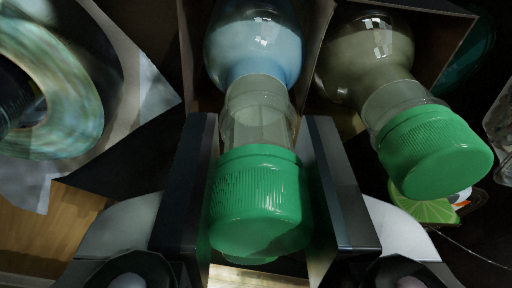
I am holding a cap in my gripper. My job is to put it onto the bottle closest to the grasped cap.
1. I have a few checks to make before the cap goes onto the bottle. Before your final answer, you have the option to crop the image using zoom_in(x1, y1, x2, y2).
zoom_in(170, 80, 350, 260)
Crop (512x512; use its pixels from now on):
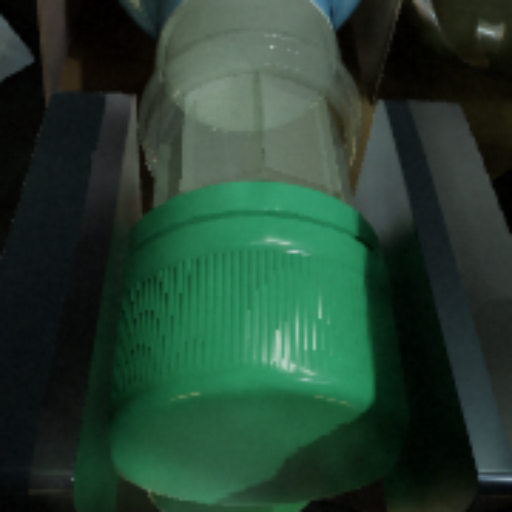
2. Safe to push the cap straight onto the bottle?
Not yet. Tilt the cap's rear end 3.5° to the near side, pivoting on its leading end. Then guide it straight on.
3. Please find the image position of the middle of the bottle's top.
x=256, y=244
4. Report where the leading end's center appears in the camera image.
x=251, y=266
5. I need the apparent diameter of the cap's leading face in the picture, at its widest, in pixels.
263 px
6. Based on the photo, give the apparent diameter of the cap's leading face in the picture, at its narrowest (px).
154 px
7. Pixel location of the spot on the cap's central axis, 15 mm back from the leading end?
x=254, y=416
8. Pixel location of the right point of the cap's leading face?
x=381, y=262
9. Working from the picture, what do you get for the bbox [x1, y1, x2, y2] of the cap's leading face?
[119, 180, 382, 333]
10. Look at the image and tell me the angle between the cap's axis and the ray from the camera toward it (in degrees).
54.6°
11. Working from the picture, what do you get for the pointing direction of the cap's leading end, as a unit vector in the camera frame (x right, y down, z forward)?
[-0.01, -0.74, 0.67]
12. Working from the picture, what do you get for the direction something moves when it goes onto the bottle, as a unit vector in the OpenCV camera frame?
[-0.03, -0.70, 0.72]
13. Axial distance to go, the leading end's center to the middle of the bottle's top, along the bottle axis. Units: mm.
2.6 mm
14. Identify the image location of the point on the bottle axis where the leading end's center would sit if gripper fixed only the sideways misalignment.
x=257, y=264
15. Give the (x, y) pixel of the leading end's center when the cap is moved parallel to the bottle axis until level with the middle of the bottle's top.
x=250, y=246
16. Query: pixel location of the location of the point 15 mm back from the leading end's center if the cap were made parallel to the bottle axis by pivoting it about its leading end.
x=257, y=411
